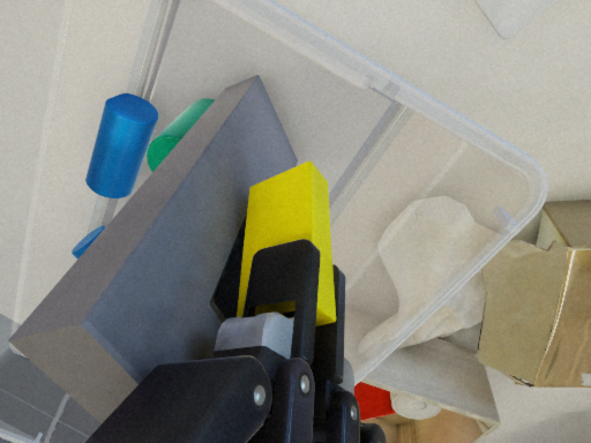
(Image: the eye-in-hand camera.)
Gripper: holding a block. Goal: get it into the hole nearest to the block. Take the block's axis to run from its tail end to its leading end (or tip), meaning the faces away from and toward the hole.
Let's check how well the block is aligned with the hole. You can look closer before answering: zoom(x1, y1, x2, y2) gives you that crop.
zoom(140, 153, 430, 443)
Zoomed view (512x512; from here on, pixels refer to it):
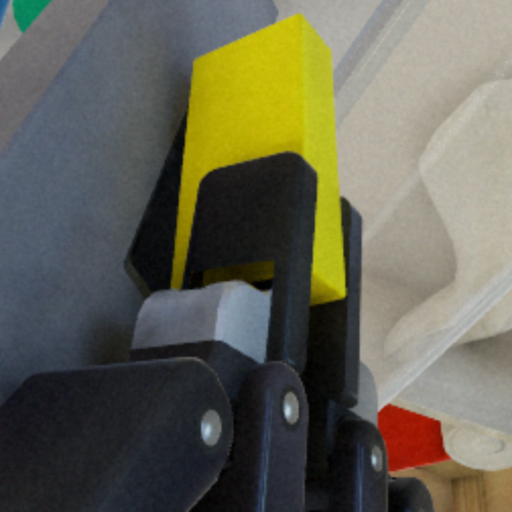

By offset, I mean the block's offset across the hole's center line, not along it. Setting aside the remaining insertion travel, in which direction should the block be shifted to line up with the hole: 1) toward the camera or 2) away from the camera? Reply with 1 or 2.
2

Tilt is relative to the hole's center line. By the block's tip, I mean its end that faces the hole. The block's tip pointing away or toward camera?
away

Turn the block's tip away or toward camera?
toward

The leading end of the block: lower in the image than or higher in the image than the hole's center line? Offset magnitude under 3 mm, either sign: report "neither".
neither

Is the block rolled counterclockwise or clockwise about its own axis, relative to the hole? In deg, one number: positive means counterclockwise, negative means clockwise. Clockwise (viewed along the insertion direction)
19

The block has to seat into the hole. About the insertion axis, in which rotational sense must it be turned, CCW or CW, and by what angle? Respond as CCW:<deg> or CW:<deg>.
CW:19

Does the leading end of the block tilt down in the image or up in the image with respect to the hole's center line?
down

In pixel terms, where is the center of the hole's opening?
(190, 185)

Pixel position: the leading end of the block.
(201, 183)

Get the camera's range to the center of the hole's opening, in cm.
16.5 cm

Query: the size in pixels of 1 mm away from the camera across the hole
2.0

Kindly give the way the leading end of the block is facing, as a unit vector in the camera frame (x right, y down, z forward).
[-0.85, 0.32, 0.42]

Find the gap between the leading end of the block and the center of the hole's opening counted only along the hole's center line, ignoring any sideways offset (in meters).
0.006

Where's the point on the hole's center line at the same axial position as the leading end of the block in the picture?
(215, 179)

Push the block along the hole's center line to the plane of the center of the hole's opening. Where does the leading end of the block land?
(176, 189)

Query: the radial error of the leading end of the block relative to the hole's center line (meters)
0.007
